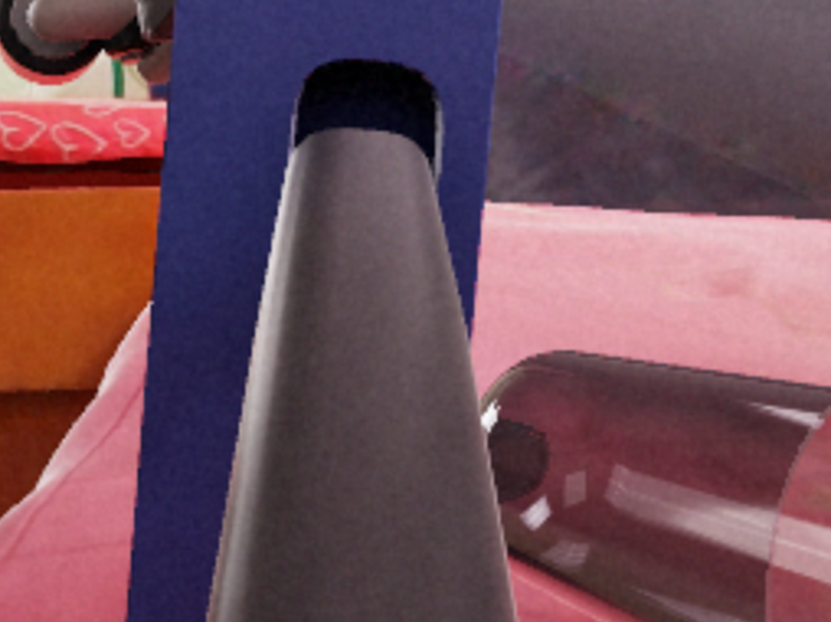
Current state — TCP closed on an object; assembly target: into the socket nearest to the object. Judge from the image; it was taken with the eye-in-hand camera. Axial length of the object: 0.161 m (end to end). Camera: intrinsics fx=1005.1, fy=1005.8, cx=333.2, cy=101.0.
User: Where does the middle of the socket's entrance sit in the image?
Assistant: (365, 147)
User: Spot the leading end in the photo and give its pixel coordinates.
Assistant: (356, 211)
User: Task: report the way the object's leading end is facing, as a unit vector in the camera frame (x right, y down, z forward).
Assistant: [0.02, -0.25, 0.97]
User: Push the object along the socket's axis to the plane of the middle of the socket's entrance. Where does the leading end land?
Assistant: (356, 200)
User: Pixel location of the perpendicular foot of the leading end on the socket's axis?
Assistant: (366, 153)
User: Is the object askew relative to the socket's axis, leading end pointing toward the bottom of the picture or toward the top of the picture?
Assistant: Up
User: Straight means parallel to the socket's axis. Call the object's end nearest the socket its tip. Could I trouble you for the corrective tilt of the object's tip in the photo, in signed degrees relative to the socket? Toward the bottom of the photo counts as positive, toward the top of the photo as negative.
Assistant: +13°
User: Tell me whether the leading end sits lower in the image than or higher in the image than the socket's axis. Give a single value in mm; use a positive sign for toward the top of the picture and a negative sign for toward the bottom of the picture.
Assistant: -8.2
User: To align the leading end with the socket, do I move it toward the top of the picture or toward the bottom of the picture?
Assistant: Up
